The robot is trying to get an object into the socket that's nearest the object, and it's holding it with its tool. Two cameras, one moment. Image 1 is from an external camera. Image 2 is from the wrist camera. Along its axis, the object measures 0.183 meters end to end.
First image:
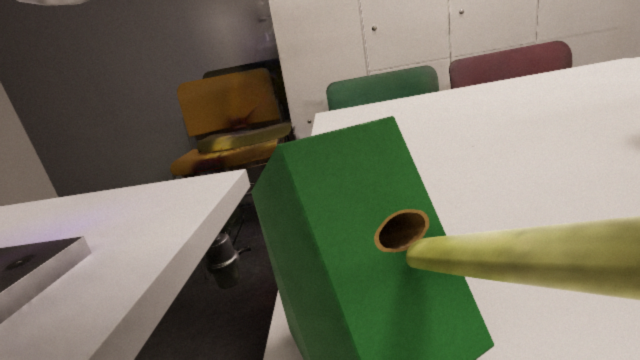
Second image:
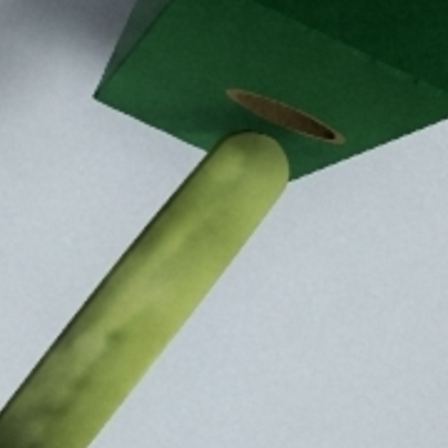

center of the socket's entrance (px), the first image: [402, 230]
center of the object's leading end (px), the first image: [422, 252]
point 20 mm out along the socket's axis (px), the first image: [456, 218]
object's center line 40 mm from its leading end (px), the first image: [541, 252]
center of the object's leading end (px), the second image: [268, 144]
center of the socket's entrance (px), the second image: [285, 116]
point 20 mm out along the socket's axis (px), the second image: [230, 237]
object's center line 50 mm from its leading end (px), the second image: [70, 396]
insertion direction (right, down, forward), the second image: [0.41, -0.91, 0.03]
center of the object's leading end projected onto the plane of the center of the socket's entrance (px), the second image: [275, 127]
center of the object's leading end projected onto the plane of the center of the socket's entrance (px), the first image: [415, 252]

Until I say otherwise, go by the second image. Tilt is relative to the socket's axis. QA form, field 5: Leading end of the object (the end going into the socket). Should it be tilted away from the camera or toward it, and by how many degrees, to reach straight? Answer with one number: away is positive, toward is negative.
-5°

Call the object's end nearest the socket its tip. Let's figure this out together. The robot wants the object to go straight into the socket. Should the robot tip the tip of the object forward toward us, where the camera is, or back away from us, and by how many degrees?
Forward toward us, 5 degrees.

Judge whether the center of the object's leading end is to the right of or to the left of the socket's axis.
left

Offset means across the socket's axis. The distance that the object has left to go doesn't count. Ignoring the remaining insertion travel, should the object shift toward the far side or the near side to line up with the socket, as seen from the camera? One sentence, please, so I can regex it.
It should shift toward the near side.

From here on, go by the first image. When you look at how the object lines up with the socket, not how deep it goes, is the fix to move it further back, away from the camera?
No

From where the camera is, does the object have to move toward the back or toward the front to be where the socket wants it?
front

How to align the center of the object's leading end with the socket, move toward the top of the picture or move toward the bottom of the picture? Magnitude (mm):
up, 6 mm

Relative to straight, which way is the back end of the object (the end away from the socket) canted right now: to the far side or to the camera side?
Camera side
